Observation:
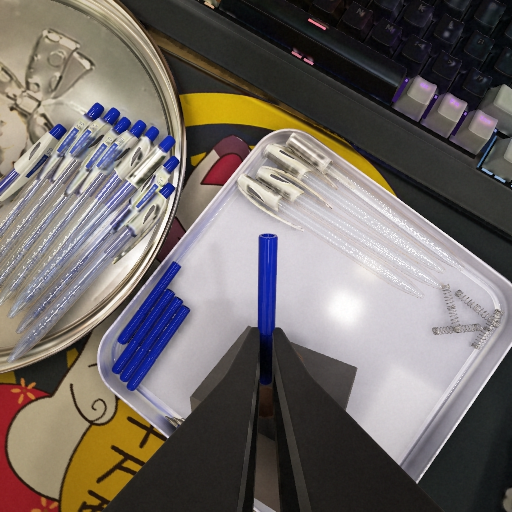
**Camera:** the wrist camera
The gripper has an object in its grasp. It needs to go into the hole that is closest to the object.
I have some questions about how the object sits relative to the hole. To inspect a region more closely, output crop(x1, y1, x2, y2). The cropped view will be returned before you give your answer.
crop(180, 300, 330, 450)
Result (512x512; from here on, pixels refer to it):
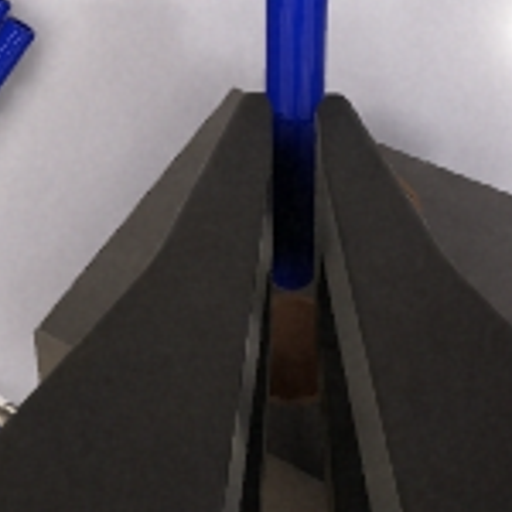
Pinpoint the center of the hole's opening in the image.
(289, 346)
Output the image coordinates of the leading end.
(291, 276)
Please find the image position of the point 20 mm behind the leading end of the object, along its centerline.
(294, 118)
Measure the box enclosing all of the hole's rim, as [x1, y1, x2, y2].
[234, 299, 344, 398]
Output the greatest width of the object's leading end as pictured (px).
54
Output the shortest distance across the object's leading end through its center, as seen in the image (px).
38
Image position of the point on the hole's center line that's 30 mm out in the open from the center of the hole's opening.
(303, 147)
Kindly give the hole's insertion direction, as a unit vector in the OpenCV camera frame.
[-0.03, 0.88, 0.48]
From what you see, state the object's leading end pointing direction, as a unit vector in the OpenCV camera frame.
[-0.01, 0.95, 0.32]
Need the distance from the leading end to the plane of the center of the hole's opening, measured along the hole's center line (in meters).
0.008
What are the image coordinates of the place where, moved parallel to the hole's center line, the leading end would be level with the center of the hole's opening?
(288, 326)
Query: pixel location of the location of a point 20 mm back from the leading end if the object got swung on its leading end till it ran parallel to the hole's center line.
(300, 141)
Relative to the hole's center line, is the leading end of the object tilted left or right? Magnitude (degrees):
2° right
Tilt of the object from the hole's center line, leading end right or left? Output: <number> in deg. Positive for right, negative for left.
2
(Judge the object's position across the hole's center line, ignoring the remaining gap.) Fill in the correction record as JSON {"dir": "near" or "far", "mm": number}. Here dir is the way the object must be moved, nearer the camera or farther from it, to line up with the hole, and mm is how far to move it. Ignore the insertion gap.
{"dir": "near", "mm": 3}
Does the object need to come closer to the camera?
Yes.
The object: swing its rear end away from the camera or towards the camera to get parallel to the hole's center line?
Towards
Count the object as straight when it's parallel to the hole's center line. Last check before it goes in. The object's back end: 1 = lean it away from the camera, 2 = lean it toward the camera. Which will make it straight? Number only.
2
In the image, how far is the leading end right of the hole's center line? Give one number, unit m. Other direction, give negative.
0.000
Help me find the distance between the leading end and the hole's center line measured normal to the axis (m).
0.003
